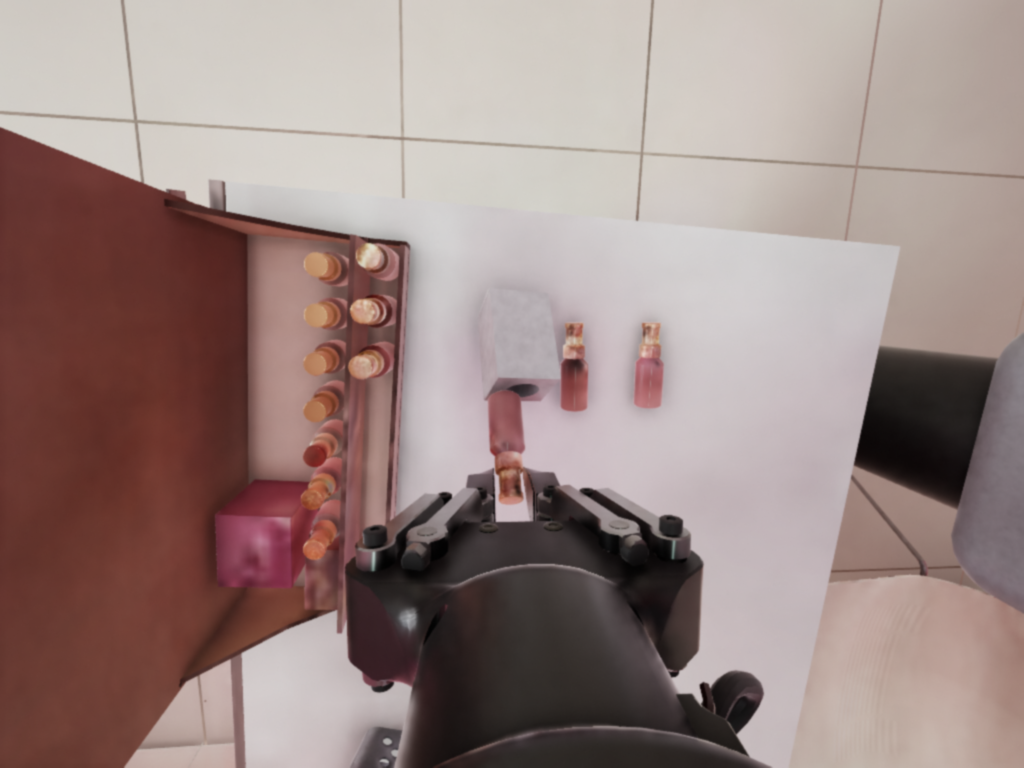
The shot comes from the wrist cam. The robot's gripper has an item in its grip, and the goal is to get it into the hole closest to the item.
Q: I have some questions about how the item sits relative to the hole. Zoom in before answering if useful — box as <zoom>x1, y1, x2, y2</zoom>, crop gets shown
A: <zoom>400, 370, 600, 570</zoom>
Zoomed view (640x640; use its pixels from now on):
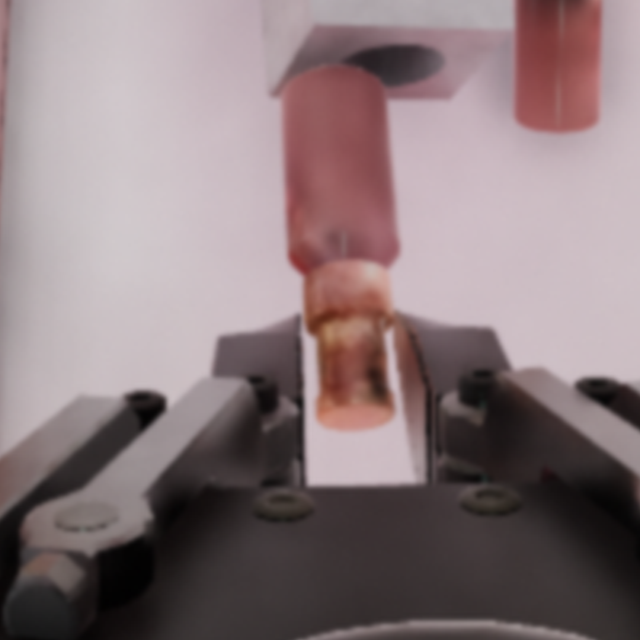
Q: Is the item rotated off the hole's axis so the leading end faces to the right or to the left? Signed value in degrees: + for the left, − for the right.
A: -0.7
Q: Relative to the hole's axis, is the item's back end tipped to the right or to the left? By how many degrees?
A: Left, 0.7 deg
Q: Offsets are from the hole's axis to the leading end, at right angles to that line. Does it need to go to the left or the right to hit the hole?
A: right
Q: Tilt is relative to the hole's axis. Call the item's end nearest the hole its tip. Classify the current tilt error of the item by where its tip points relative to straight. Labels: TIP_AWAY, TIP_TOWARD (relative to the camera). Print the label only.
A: TIP_AWAY
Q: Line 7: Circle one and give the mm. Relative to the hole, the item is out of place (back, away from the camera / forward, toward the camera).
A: Forward, toward the camera, 2.9 mm
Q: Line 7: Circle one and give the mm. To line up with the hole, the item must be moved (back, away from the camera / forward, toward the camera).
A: Back, away from the camera, 2.9 mm
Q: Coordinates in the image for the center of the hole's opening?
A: [390, 66]
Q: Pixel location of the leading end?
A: [332, 89]
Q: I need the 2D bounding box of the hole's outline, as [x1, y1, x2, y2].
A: [335, 44, 445, 87]
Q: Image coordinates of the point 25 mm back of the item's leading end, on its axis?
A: [342, 217]
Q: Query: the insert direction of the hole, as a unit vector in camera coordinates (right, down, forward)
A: [-0.09, -0.92, 0.39]
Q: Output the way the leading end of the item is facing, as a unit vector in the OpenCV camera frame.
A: [-0.07, -0.84, 0.54]
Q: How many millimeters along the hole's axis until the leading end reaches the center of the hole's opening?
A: 4.3 mm
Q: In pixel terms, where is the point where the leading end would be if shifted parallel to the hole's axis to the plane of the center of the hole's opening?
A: [330, 66]
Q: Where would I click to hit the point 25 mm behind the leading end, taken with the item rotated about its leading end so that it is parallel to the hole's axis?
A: [345, 225]
